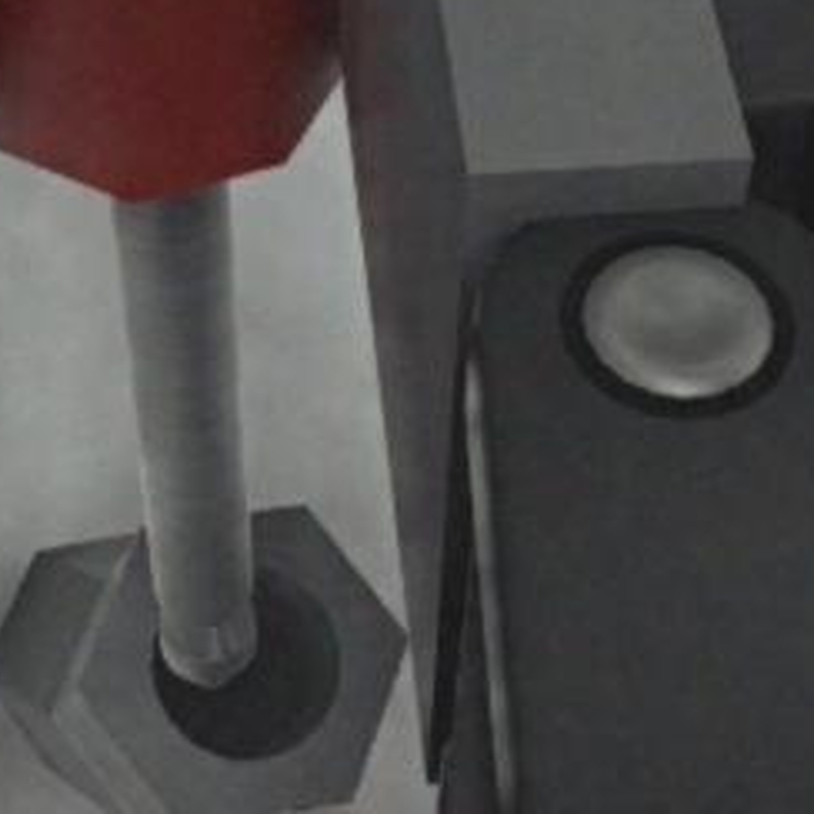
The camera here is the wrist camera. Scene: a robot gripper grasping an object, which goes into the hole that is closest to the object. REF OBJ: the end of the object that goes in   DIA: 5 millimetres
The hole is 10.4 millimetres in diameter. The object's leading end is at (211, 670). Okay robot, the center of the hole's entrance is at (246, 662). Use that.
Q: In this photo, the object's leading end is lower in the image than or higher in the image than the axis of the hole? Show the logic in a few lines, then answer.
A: Leading end at (211, 670), hole at (246, 662)
Gap along the axis ≈ 1.9 mm
Pushed straight in, it lands at (207, 673)
Its miss has a component of 11.8 px toward the bottom of the picture
Scale that way ≈ 18.78 px/mm
Offset = 11.8 / 18.78 = 0.6 mm
=> Lower

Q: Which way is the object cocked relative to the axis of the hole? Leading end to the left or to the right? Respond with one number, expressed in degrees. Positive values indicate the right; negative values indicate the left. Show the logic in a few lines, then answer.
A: Leading end at (211, 670)
50 mm back along its center line: (156, 53)
If it were straight, that would be at (376, 560)
The difference has a component of 202.8 px to the left
At about 27.35 px/mm, that's 202.8 / 27.35 = 7.4 mm
Its back end leans asin(7.4 / 50) = 9° that way, so its leading end points to the right
=> +9

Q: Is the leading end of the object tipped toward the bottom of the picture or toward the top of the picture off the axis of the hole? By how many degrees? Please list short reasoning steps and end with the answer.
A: Leading end at (211, 670)
50 mm back along its center line: (156, 53)
If it were straight, that would be at (376, 560)
The difference has a component of 527.9 px toward the top of the picture
At about 26.98 px/mm, that's 527.9 / 26.98 = 19.6 mm
Its back end leans asin(19.6 / 50) = 23° that way, so its leading end points toward the bottom of the picture
=> Down, 23 deg

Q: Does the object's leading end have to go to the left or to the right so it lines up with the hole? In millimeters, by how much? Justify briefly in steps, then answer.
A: Leading end at (211, 670), hole at (246, 662)
Gap along the axis ≈ 1.9 mm
Pushed straight in, it lands at (207, 673)
Its miss has a component of 39.3 px to the left
Scale that way ≈ 18.21 px/mm
Offset = 39.3 / 18.21 = 2.2 mm
=> Right, 2.2 mm

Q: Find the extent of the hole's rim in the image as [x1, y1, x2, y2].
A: [151, 565, 340, 760]

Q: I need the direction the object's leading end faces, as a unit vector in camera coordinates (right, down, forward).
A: [0.02, 0.65, 0.76]

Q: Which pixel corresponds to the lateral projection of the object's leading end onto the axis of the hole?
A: (251, 659)
